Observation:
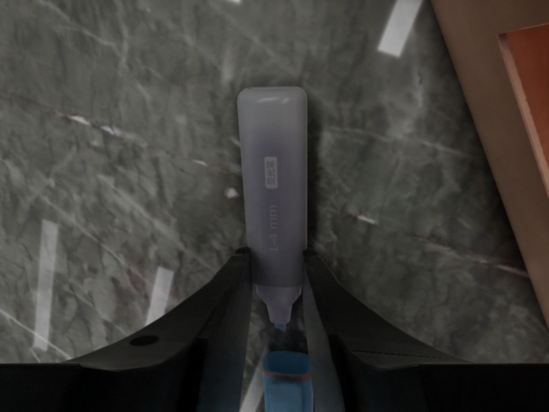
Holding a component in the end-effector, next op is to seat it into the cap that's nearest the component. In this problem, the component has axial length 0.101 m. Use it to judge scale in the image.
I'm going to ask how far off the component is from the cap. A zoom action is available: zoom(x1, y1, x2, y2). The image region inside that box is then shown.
zoom(150, 222, 340, 412)
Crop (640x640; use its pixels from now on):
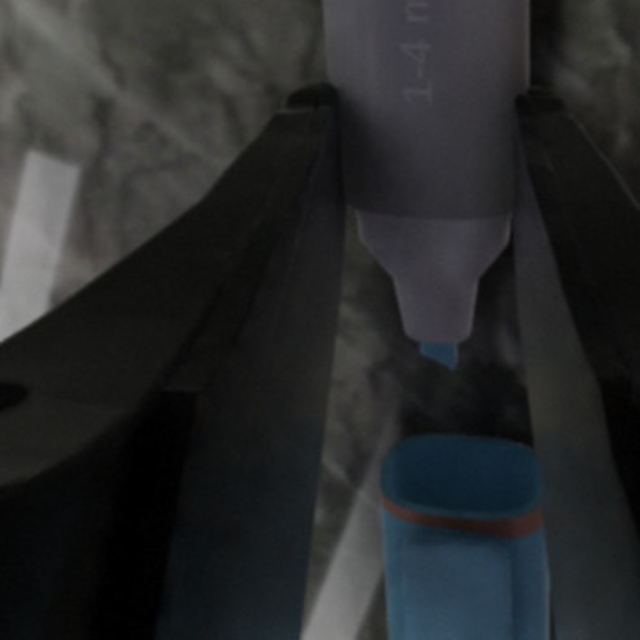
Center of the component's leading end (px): x=446, y=364
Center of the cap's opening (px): x=464, y=474
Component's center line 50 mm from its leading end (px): x=434, y=19
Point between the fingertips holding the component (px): x=427, y=52
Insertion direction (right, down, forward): [0.04, 0.94, 0.34]
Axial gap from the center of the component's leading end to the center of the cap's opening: 20.8 mm
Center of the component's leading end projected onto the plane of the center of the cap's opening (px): x=450, y=492
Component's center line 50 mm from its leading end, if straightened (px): x=433, y=8
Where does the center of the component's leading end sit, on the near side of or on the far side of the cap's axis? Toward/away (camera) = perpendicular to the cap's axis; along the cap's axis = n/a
Near side
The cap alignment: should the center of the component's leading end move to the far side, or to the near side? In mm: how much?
Far side, 3.1 mm
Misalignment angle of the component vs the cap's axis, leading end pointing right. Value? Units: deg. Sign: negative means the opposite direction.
0
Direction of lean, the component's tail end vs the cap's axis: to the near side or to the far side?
Near side
